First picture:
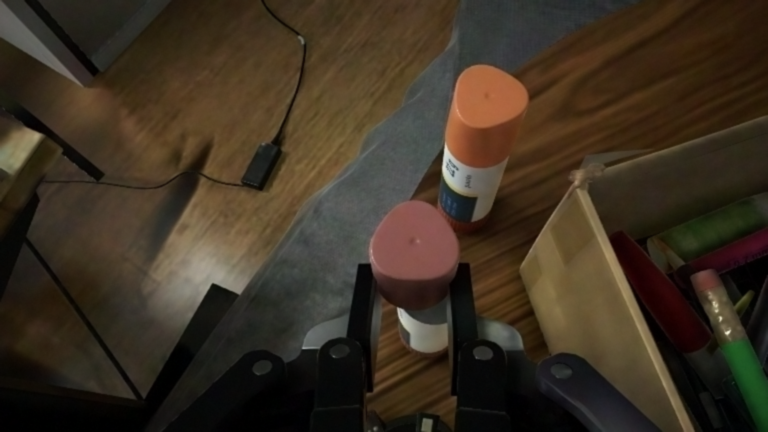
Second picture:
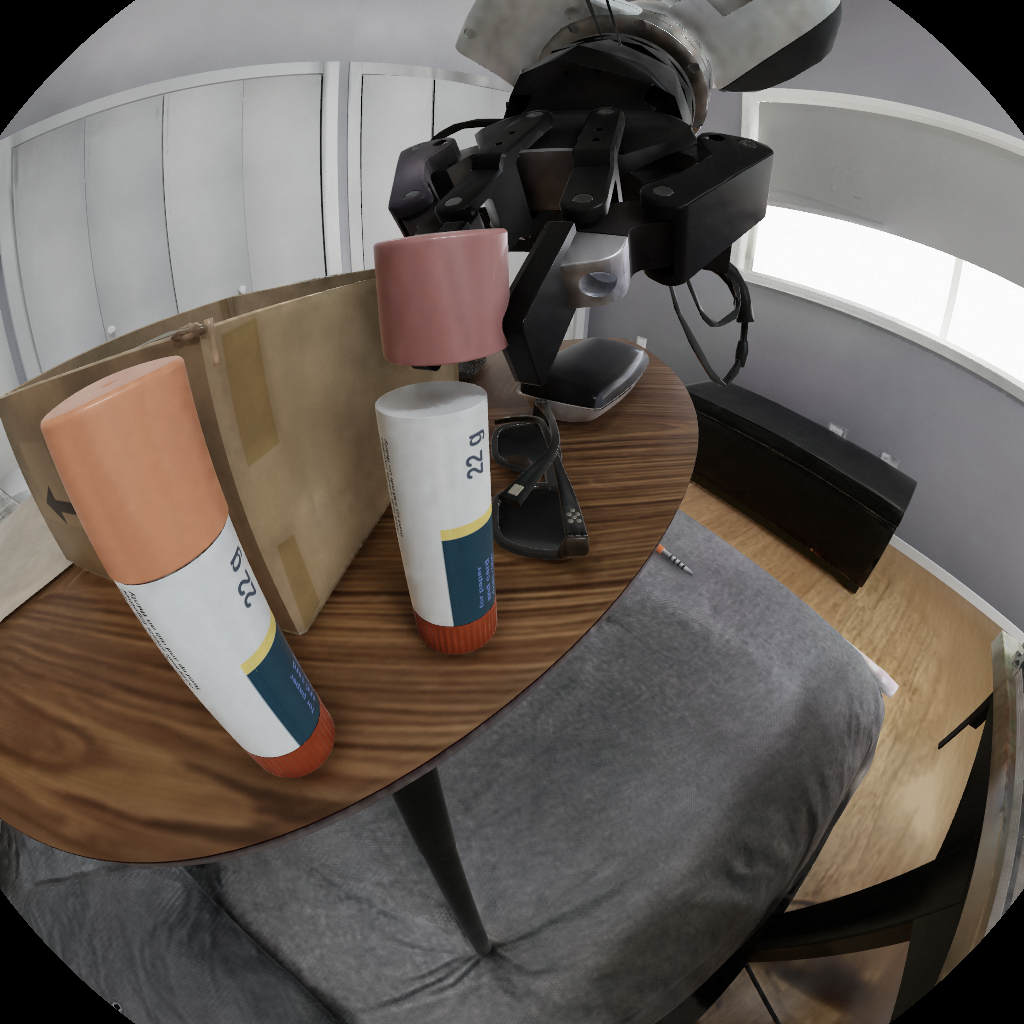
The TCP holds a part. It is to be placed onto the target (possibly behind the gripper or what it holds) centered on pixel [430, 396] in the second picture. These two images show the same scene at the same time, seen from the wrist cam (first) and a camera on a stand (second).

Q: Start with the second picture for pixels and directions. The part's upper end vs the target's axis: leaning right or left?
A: left
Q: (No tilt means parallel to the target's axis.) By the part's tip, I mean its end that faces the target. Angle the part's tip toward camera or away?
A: toward
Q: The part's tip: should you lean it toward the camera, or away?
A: toward
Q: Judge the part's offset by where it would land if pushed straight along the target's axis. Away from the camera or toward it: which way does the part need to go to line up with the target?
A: away
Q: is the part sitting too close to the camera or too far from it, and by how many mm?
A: too close to the camera, 5.7 mm
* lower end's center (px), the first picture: (413, 270)
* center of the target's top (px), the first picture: (433, 287)
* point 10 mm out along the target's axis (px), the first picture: (434, 279)
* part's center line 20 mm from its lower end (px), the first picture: (414, 247)
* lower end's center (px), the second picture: (447, 345)
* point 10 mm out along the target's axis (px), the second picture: (427, 356)
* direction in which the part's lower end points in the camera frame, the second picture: [0.05, 0.79, 0.61]
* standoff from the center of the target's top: 13.3 mm
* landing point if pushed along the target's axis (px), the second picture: (451, 402)
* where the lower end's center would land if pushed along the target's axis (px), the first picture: (413, 281)
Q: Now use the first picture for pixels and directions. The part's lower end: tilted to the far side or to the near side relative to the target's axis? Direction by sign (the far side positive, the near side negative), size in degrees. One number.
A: -5
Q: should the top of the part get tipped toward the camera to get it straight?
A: yes
